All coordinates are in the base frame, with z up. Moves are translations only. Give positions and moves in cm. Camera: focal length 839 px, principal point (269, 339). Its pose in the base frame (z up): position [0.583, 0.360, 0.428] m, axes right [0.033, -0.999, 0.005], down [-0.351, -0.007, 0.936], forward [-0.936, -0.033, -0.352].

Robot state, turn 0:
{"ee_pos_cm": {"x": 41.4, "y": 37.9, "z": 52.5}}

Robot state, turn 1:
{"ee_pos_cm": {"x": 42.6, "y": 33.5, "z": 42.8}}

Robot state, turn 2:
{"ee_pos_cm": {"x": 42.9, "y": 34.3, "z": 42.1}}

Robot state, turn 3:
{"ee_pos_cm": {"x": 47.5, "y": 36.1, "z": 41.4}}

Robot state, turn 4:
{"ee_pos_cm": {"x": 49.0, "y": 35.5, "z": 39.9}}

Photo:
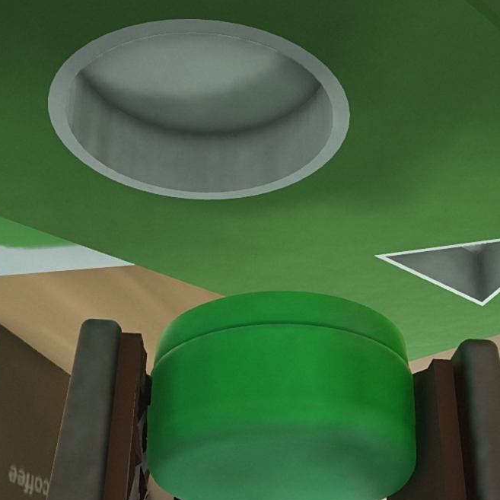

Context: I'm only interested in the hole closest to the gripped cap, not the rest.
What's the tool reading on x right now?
49.0 cm
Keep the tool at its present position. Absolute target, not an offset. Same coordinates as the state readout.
{"x": 49.0, "y": 35.5, "z": 39.9}
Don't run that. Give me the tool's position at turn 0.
{"x": 41.4, "y": 37.9, "z": 52.5}
